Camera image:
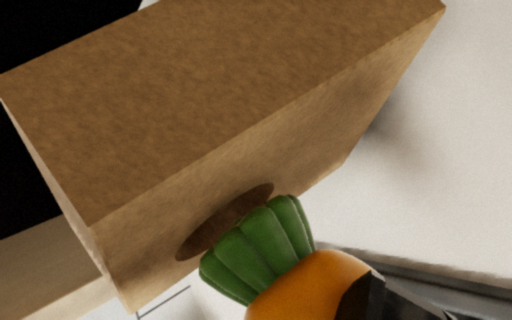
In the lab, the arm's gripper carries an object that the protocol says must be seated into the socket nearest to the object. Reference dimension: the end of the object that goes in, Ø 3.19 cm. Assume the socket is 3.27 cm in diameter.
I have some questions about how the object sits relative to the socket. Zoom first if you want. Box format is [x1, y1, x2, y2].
[130, 90, 360, 320]
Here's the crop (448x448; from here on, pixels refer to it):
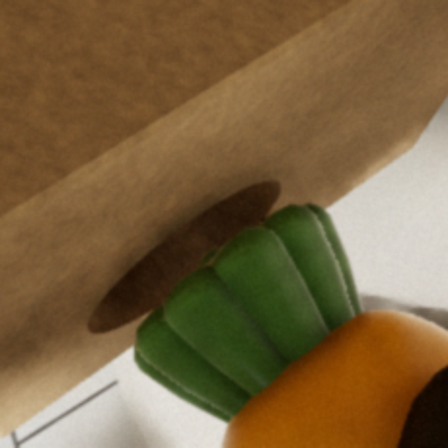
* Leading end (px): (206, 255)
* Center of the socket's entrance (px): (187, 258)
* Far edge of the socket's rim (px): (201, 275)
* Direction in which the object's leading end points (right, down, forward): [-0.62, -0.74, 0.26]
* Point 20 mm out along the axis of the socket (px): (277, 376)
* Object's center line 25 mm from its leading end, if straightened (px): (327, 412)
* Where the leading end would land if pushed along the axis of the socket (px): (194, 239)

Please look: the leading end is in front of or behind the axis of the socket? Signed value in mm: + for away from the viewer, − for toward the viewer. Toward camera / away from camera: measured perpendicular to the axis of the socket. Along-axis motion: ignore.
-6.2

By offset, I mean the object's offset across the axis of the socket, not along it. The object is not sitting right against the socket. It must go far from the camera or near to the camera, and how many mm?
Far from the camera, by 6.2 mm.
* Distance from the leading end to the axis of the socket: 6.6 mm
